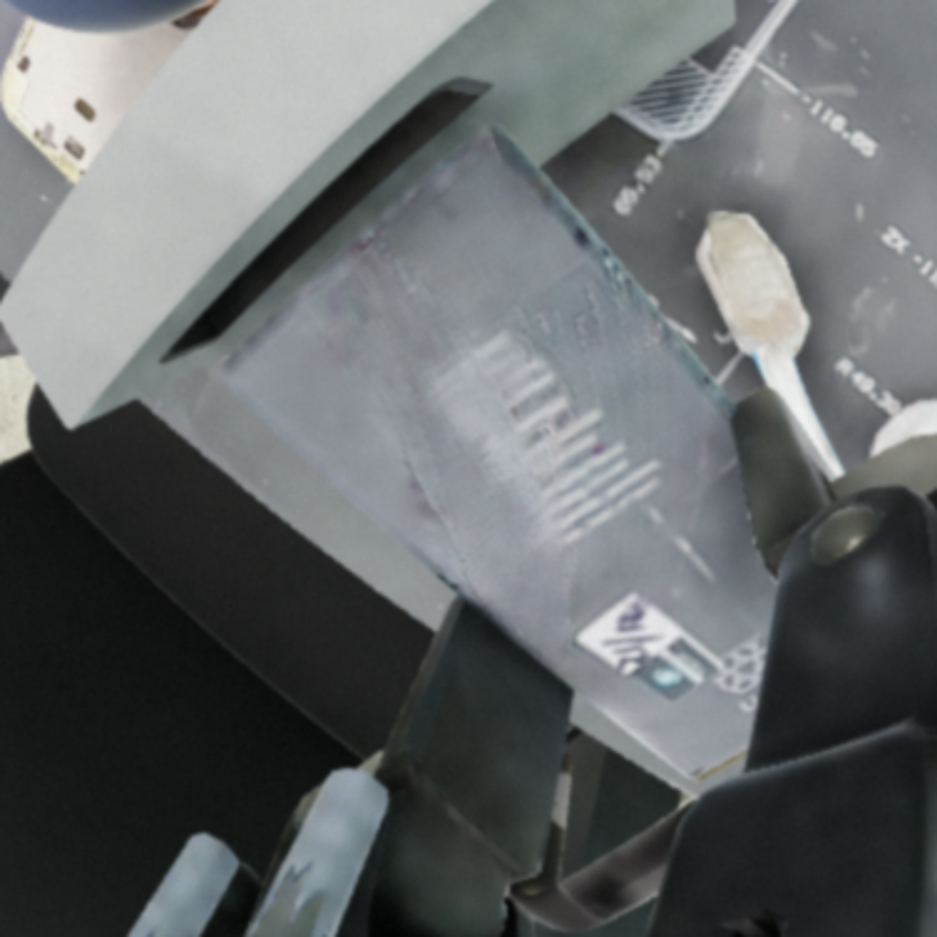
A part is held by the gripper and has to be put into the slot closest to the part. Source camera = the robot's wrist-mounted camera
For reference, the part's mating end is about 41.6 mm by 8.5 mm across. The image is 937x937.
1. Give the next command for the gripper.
Swing the part's rear end 8 deg left and 12 deg towards the camera, pivoting on its leading end. Roll it 12 deg counterclockwise, as seen from its rear end. Move the part 2.4 mm left. Then guide it straight in.
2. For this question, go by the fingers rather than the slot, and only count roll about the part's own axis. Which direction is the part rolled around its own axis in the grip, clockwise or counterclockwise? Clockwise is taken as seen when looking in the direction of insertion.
clockwise
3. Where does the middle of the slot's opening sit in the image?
(305, 231)
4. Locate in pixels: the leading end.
(342, 243)
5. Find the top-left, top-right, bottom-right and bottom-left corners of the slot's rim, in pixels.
(159, 360), (437, 88), (480, 95), (220, 335)
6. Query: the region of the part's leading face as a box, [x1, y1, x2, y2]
[208, 112, 488, 378]
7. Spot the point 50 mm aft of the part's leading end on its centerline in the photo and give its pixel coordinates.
(628, 541)
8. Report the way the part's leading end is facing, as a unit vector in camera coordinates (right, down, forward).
[-0.65, -0.68, -0.33]
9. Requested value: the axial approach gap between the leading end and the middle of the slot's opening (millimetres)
3.5 mm
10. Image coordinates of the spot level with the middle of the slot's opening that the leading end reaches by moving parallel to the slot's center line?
(324, 218)
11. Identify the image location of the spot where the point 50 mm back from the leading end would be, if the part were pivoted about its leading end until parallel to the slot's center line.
(612, 605)
